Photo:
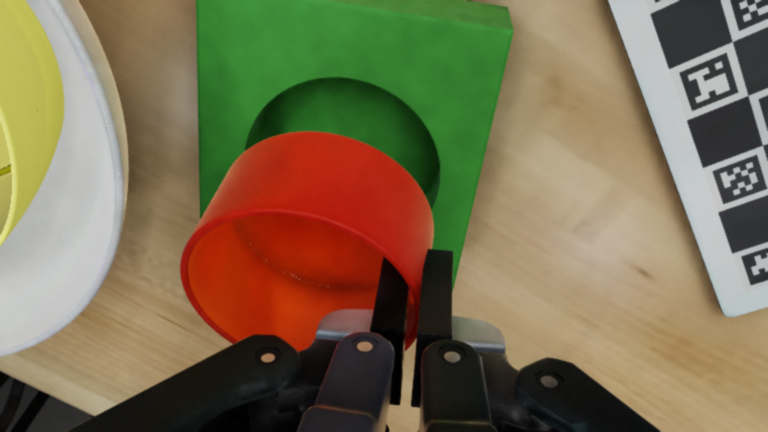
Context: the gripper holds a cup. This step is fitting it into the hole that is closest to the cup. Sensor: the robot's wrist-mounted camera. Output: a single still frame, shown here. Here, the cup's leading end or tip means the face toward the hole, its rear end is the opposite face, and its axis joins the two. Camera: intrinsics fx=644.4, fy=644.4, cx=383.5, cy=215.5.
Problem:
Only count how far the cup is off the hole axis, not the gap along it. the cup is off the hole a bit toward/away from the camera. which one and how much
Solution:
toward, 2.8 mm
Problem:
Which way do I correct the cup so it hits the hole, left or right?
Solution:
left
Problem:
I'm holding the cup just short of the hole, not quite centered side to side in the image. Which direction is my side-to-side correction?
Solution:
Leftward.
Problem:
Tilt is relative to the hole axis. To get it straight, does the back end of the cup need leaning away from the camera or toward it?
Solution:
Toward the camera
